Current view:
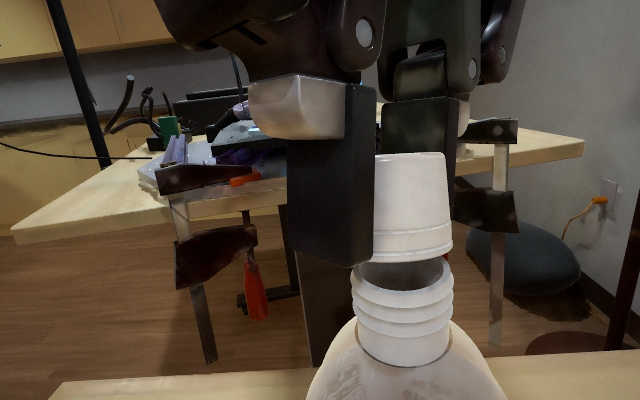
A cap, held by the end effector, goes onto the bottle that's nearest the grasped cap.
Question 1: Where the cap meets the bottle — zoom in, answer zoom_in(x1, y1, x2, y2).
zoom_in(240, 60, 480, 300)
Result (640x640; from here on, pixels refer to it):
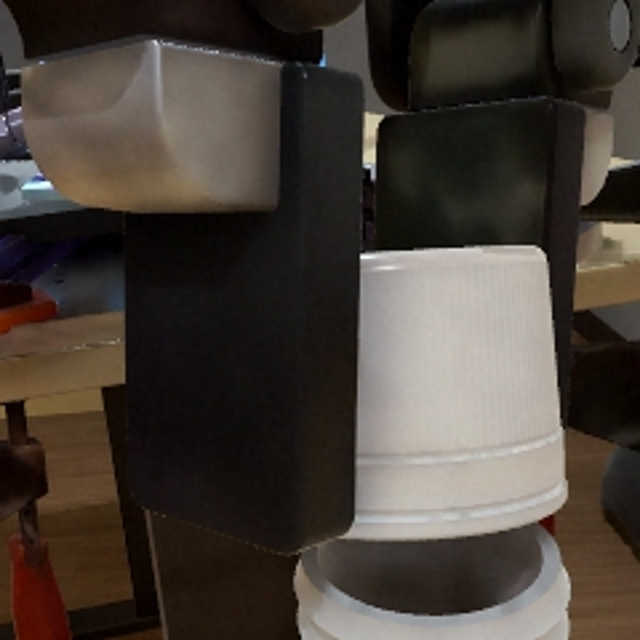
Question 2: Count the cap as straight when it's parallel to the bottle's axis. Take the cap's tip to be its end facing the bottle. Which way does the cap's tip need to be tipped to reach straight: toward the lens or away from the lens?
Away from the lens, by 14°.
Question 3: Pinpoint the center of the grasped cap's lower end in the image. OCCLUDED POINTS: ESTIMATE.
(390, 493)
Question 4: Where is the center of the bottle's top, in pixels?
(426, 550)
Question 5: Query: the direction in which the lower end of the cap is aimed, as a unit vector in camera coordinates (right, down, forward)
[0.05, 0.99, 0.11]
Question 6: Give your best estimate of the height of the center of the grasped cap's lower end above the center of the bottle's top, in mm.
6 mm
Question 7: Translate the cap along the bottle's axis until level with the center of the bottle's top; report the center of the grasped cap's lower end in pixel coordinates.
(393, 548)
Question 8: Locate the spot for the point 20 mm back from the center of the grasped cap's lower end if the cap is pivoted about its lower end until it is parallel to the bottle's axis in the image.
(381, 297)
